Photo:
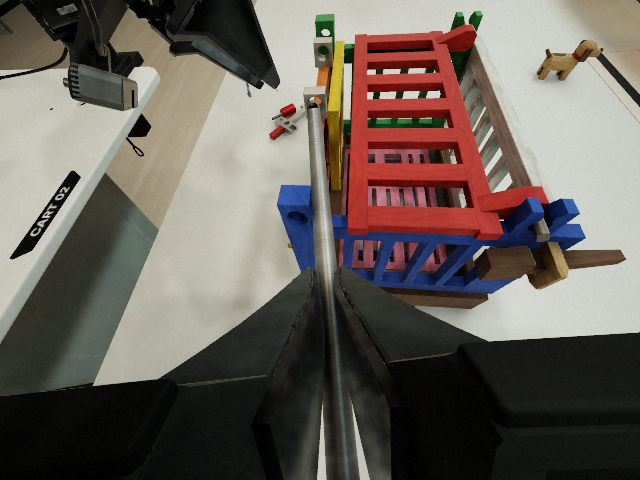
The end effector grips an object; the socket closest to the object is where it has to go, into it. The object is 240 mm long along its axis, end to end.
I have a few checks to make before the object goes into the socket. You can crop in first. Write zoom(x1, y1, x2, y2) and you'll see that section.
zoom(240, 60, 340, 160)
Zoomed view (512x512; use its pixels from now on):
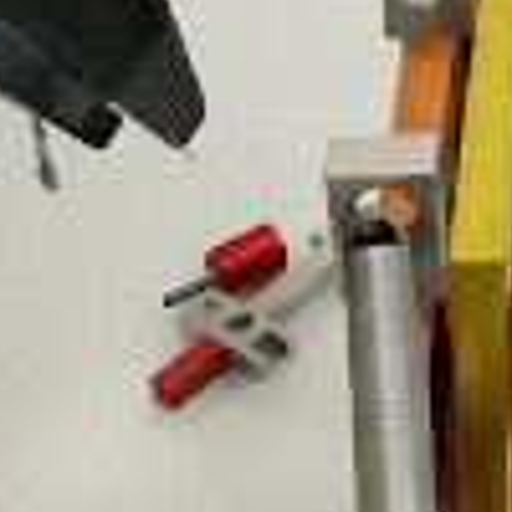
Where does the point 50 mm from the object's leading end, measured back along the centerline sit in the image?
(394, 475)
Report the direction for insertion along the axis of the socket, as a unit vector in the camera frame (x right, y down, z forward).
[0.09, -0.87, 0.48]
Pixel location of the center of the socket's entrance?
(384, 227)
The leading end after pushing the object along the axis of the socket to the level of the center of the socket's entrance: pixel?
(376, 201)
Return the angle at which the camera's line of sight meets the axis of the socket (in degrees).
33°
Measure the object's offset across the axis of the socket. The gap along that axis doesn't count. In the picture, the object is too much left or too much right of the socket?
Too much left
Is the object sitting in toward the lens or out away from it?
in
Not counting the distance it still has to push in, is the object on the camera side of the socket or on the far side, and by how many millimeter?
On the camera side, 3.1 mm.
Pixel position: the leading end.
(373, 221)
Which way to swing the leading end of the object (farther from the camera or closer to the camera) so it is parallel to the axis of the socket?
closer
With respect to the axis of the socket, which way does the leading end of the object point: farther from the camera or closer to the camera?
farther
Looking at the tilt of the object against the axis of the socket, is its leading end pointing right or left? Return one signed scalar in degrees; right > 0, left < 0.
-7
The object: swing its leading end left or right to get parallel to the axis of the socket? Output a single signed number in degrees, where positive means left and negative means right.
-7
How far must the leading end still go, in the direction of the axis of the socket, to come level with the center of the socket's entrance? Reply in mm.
4.0 mm
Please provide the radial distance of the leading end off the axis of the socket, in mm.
3.4 mm
